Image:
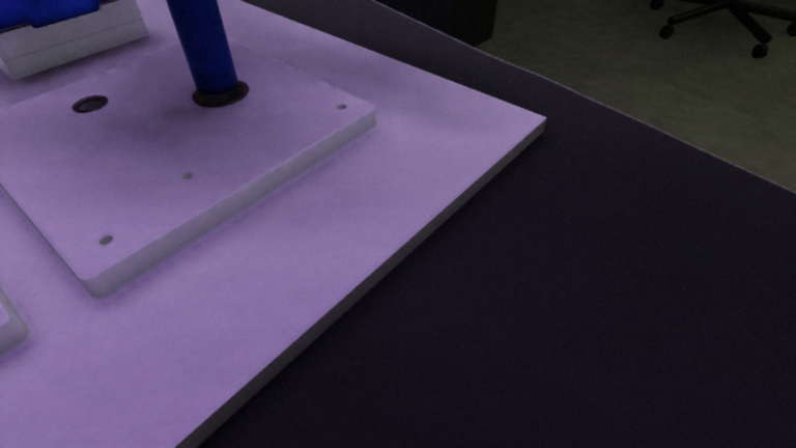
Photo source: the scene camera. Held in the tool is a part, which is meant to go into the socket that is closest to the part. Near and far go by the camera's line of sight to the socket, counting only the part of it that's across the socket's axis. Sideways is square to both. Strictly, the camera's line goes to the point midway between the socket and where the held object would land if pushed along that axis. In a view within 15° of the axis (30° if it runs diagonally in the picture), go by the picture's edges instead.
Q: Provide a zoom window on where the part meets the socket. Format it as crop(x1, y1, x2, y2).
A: crop(150, 0, 290, 140)
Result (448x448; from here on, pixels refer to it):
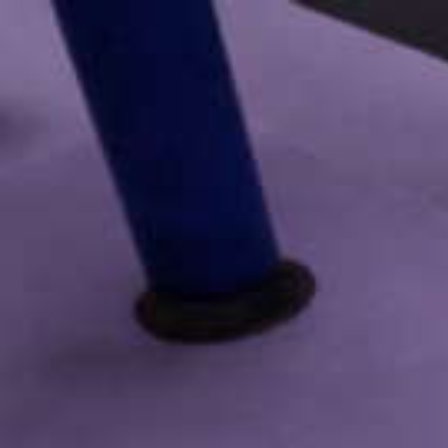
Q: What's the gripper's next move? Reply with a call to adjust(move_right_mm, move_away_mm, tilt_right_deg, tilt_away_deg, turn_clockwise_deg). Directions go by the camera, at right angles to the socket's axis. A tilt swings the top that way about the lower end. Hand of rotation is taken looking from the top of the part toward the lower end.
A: adjust(0.3, -1.6, -1, 1, 0)
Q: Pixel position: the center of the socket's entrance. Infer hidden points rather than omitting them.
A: (226, 296)
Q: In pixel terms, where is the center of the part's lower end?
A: (217, 276)
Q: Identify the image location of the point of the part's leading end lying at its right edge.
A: (283, 264)
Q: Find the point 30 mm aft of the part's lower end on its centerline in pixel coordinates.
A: (140, 24)
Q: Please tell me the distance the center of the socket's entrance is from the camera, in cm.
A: 19.8 cm
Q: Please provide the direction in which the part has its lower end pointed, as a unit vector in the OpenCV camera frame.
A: [-0.01, 0.70, 0.71]
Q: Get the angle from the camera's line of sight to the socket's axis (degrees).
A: 63 degrees
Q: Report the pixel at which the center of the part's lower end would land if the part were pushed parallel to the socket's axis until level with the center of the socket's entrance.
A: (221, 291)
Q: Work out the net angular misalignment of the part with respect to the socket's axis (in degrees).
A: 1 degree
